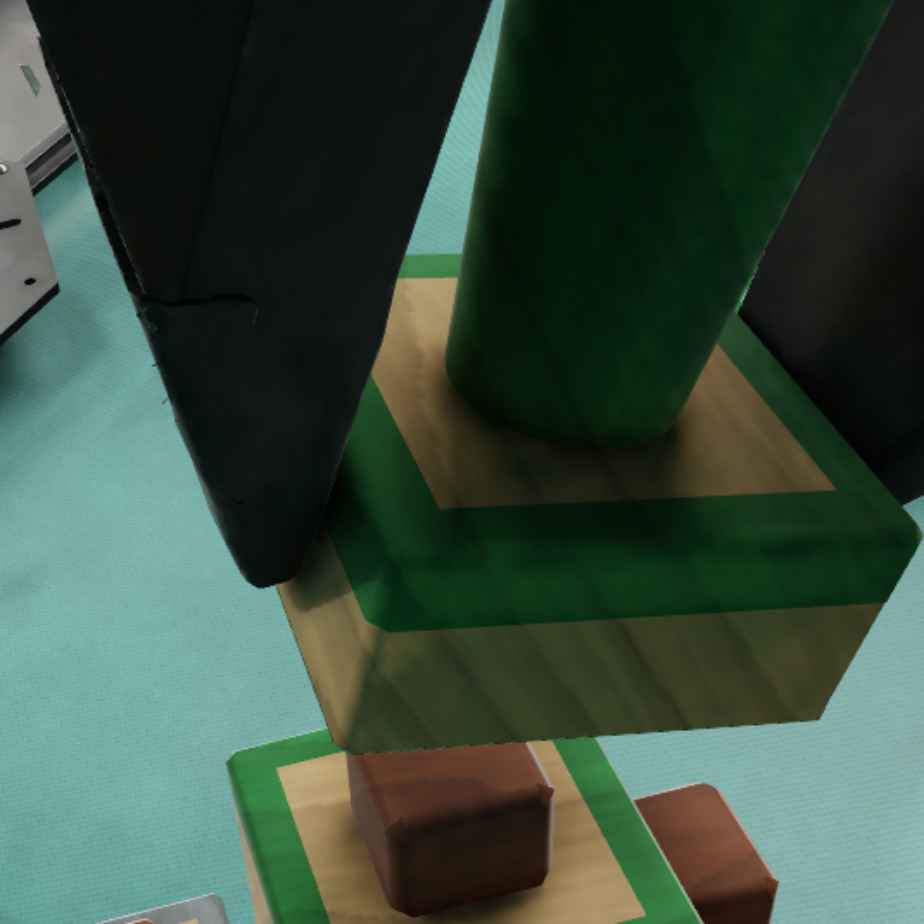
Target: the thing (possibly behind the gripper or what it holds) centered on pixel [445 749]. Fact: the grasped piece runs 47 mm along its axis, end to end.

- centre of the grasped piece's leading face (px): (496, 574)
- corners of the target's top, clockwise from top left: (343, 712), (494, 673), (556, 789), (392, 831)
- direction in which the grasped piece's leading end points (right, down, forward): [-0.07, 0.73, 0.68]
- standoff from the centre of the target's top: 21.0 mm
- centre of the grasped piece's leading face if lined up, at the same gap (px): (438, 550)
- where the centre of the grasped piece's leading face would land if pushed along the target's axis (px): (496, 774)
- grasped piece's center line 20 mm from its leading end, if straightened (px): (495, 324)
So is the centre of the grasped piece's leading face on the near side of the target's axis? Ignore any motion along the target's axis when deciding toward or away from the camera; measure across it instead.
yes
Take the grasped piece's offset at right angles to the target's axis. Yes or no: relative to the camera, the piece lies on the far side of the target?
No
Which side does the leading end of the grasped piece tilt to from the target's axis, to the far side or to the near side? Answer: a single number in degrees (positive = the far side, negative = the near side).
-3
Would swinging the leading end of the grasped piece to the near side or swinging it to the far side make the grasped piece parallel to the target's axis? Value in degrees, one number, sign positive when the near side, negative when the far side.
-3
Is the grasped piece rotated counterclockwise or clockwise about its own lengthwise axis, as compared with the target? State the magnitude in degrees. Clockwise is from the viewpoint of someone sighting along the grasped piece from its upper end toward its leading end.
1 degree clockwise
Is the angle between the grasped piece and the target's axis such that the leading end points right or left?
left
